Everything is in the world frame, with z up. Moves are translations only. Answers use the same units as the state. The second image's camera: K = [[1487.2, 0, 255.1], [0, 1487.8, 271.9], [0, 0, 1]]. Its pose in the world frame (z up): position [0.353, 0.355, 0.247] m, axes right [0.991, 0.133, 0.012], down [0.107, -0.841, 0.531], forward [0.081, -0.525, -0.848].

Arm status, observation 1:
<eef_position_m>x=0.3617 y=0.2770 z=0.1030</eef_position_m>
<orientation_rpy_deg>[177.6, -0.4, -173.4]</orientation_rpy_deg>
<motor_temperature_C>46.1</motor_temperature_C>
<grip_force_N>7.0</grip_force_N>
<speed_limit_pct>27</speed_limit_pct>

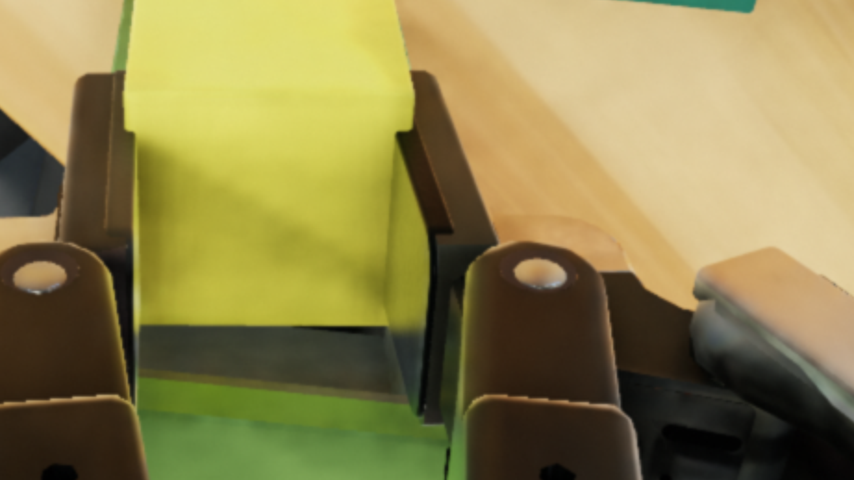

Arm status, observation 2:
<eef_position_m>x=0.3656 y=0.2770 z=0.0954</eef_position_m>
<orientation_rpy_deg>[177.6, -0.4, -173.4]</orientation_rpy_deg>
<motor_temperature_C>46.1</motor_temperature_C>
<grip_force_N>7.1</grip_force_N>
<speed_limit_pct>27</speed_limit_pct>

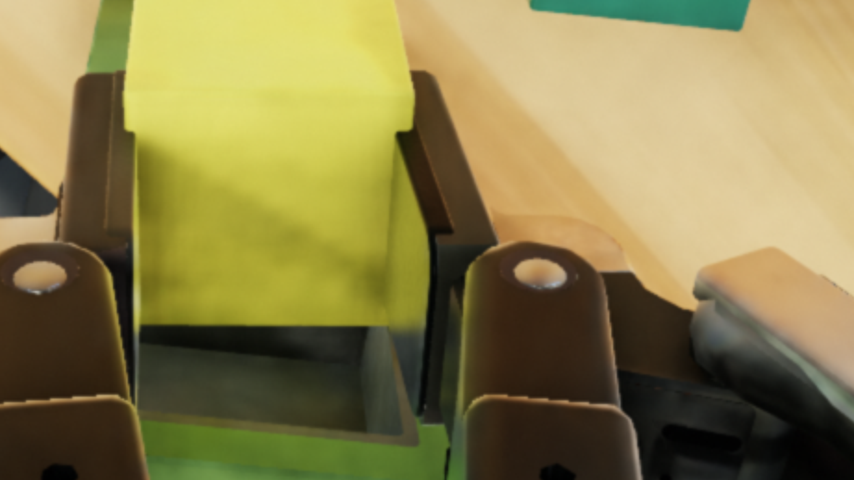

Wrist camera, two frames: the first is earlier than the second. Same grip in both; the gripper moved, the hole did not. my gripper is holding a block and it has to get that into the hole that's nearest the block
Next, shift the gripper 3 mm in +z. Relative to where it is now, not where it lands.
x=0.0000 y=0.0000 z=0.0030
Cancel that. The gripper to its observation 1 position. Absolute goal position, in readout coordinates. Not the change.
x=0.3617 y=0.2770 z=0.1030
